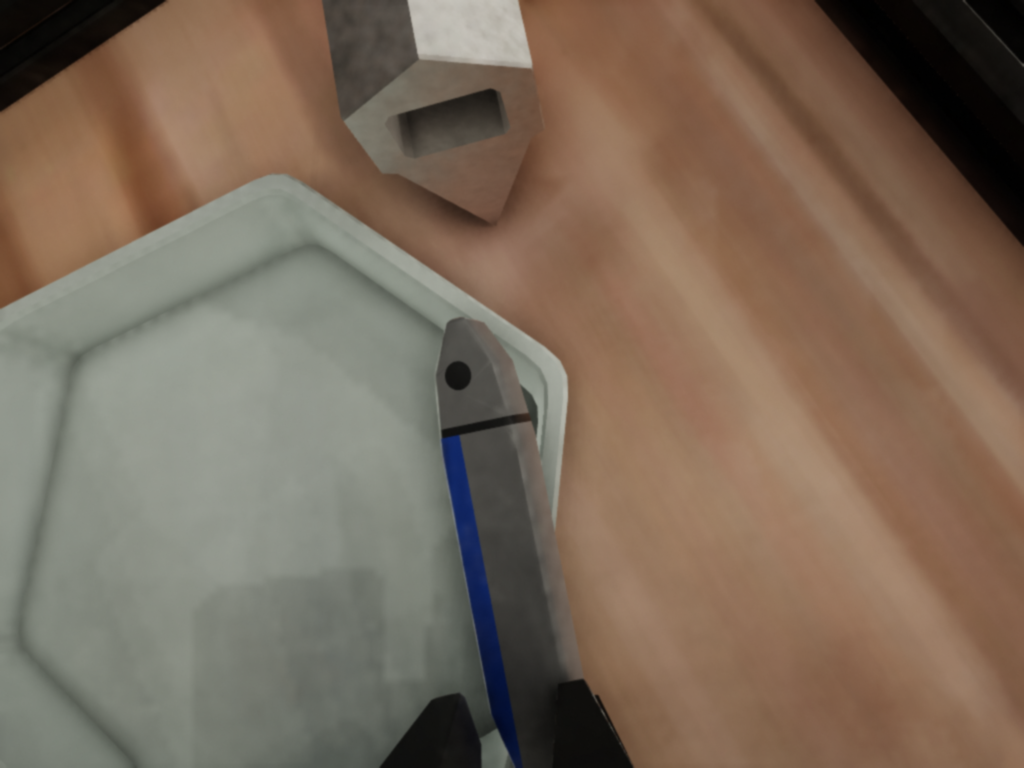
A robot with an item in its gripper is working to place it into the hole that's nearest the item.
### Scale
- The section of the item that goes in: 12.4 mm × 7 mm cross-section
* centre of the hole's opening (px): (449, 125)
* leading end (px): (464, 319)
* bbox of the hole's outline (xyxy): [381, 86, 512, 160]
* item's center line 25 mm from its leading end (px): (498, 493)
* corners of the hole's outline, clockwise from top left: (381, 118), (498, 86), (512, 132), (407, 160)
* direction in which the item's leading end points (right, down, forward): [-0.19, -0.98, 0.07]
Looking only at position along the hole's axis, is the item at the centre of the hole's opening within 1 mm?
no
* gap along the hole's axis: 32.6 mm
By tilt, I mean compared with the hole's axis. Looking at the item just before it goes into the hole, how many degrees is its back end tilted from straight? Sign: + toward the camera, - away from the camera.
-7°
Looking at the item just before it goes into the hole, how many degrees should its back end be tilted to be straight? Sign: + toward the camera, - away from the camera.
+7°
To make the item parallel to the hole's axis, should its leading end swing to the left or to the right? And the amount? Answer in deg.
0°
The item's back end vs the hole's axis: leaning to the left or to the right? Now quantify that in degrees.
0°
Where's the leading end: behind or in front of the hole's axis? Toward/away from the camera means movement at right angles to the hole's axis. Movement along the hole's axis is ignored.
in front
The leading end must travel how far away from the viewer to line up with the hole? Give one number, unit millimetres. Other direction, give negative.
3.4
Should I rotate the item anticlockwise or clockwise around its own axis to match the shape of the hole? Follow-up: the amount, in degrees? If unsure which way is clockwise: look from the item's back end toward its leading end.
14° clockwise
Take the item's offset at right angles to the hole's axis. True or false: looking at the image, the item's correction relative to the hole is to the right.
True
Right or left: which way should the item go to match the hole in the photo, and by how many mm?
Right, 3.3 mm
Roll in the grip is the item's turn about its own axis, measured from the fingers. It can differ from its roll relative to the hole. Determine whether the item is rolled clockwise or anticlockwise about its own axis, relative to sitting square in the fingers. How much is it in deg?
12° anticlockwise
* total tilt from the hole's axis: 7°
